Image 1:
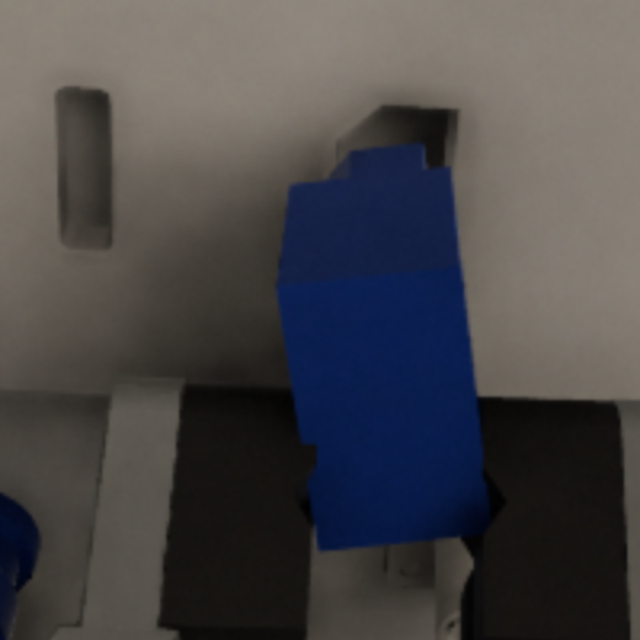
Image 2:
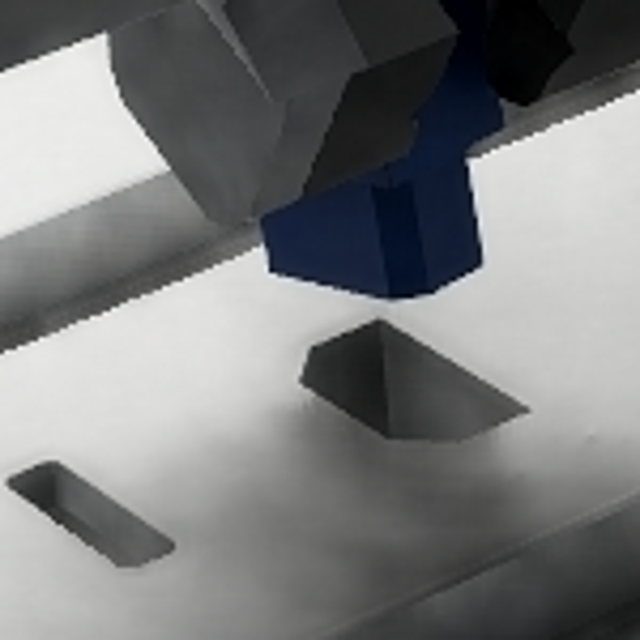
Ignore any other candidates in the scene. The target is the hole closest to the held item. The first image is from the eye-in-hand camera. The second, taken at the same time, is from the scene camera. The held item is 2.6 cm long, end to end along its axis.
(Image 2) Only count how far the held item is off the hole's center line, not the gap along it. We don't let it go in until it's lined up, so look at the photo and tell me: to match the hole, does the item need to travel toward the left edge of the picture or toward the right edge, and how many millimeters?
Toward the right edge, 1.7 mm
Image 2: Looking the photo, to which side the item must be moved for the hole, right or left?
Right
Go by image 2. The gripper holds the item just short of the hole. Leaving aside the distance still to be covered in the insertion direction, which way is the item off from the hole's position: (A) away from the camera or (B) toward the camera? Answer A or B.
A
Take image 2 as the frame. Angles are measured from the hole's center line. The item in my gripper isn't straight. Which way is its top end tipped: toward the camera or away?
Away from the camera.
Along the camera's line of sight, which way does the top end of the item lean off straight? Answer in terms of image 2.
Away from the camera
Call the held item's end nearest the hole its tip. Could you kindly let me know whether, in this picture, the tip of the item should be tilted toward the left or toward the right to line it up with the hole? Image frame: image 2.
The tip should be tilted toward the left.
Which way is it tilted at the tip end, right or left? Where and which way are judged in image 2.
right
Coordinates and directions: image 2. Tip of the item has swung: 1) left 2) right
2
